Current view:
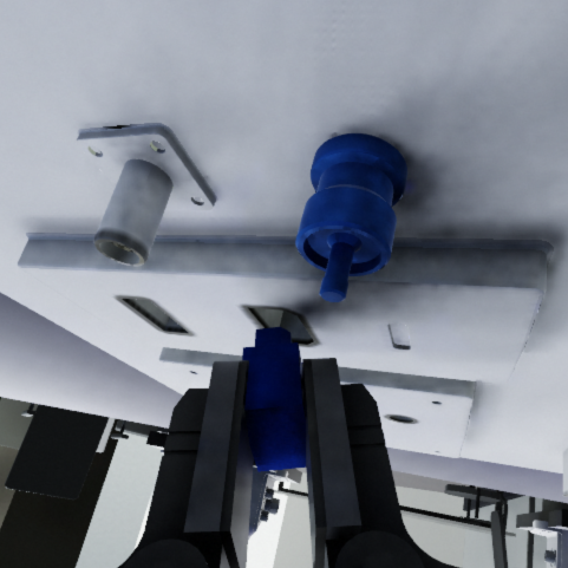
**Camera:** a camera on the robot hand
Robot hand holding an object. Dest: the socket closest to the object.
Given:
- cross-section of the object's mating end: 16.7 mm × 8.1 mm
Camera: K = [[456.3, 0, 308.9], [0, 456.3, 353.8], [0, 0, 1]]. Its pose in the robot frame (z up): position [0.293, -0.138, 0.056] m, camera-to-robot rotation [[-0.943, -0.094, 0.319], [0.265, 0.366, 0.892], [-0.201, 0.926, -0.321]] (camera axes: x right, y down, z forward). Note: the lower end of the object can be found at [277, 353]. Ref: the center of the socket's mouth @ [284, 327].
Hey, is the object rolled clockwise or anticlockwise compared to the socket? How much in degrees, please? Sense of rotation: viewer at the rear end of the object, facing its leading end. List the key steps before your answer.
Across its leading end, its midline runs from [261, 355] to [293, 351]
Matched to the socket, that would run from [261, 356] to [293, 349]
So it's rolled about 8° clockwise
Final answer: Clockwise, 8°

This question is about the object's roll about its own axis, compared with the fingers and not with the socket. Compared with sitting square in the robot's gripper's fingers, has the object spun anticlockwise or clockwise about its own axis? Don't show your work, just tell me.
Anticlockwise

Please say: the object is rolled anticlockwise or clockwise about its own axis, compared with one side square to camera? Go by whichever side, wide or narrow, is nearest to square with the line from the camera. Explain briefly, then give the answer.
Across its leading end, its midline runs from [261, 355] to [293, 351]
Square to the camera, that would run from [261, 353] to [294, 353]
So it's rolled about 8° anticlockwise
Final answer: Anticlockwise

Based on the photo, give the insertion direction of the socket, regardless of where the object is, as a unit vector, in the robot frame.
[0.00, 0.00, -1.00]

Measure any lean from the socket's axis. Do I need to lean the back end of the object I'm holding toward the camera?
No.

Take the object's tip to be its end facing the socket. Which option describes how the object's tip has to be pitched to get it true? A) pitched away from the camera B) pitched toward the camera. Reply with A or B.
B

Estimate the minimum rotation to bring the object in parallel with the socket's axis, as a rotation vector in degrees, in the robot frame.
[-23, 21, 0]

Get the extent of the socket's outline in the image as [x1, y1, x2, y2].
[248, 308, 313, 344]

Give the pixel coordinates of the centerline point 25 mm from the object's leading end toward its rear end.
[279, 437]

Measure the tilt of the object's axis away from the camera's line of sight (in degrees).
43°

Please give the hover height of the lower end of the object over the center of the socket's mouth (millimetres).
6.8 mm

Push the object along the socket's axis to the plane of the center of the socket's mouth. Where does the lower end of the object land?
[283, 327]
